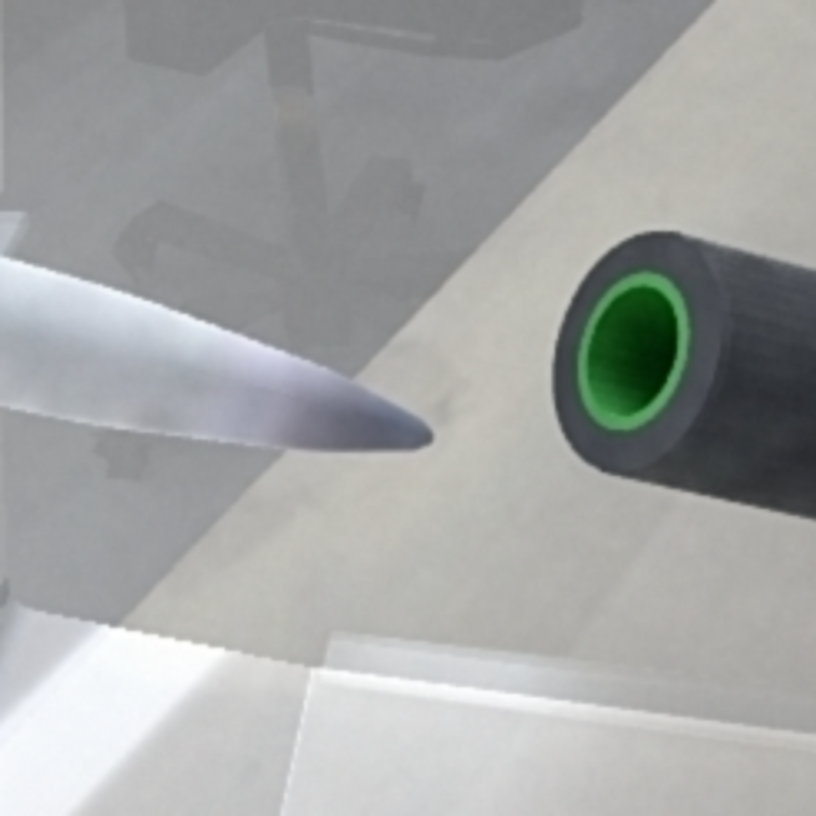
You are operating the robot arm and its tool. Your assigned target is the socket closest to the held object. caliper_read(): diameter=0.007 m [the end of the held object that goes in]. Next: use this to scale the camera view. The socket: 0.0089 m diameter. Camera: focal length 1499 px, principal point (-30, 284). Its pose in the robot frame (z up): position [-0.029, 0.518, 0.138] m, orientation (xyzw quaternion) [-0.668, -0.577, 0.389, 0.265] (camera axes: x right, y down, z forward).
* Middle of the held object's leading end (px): (431, 438)
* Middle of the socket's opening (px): (630, 350)
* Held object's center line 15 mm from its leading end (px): (202, 381)
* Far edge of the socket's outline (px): (589, 343)
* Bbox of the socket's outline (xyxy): [586, 285, 678, 416]
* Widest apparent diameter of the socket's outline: 134 px
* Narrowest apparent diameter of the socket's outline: 87 px
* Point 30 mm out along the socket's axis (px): (220, 250)
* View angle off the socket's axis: 53°
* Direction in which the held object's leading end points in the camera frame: [0.95, 0.24, 0.21]
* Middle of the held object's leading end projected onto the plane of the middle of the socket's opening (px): (665, 490)
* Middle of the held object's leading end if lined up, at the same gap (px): (410, 296)
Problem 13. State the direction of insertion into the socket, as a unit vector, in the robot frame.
[-0.03, 0.86, -0.50]
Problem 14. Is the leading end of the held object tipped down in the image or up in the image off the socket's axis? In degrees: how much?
1° down
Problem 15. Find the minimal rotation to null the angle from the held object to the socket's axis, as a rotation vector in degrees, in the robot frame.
[1, 1, 1]
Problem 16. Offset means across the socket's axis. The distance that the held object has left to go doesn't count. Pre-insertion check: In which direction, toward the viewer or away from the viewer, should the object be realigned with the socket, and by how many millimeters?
Away from the viewer, 6.3 mm
